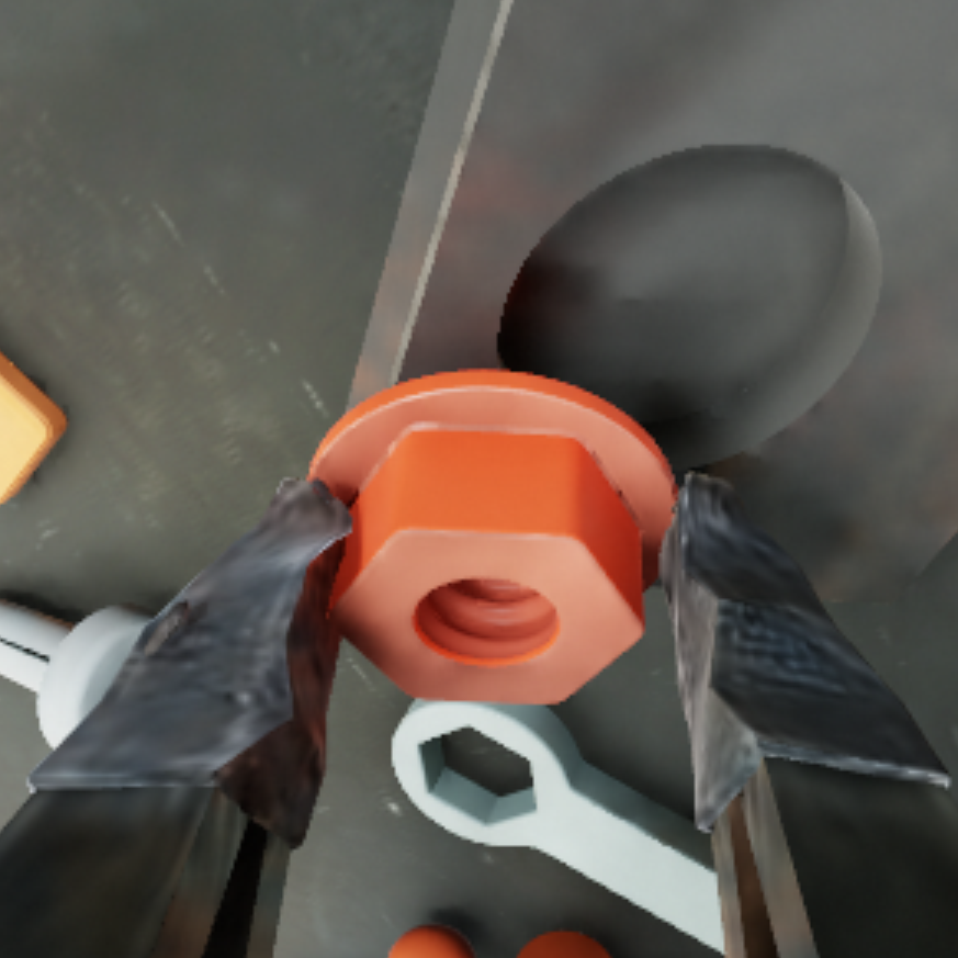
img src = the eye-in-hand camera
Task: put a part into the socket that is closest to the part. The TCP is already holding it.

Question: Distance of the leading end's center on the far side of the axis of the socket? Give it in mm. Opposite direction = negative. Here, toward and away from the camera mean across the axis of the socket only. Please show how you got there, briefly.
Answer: Leading end at [494, 509], socket at [692, 331]
Gap along the axis ≈ 9.7 mm
Pushed straight in, it lands at [478, 439]
Its miss has a component of 31.1 px away from the camera
Scale that way ≈ 7.67 px/mm
Offset = 31.1 / 7.67 = 4.1 mm
So: +4.1

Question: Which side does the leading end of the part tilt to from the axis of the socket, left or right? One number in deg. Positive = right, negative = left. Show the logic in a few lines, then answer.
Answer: Leading end at [494, 509]
10 mm back along its center line: [488, 593]
If it were straight, that would be at [513, 591]
The difference has a component of 23.1 px left
At about 11.36 px/mm, that's 23.1 / 11.36 = 2.0 mm
Its back end leans asin(2.0 / 10) = 12° that way, so its leading end points right
So: +12

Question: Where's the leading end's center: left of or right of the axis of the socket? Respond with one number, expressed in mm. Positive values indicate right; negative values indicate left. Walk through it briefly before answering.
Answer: Leading end at [494, 509], socket at [692, 331]
Gap along the axis ≈ 9.7 mm
Pushed straight in, it lands at [478, 439]
Its miss has a component of 237.3 px left
Scale that way ≈ 10.25 px/mm
Offset = 237.3 / 10.25 = 23.2 mm
So: -23.2

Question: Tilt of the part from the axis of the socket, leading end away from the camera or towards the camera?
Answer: away
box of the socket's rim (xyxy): [497, 143, 881, 472]
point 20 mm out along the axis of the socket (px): [762, 477]
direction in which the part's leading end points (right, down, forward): [0.00, -0.75, 0.66]
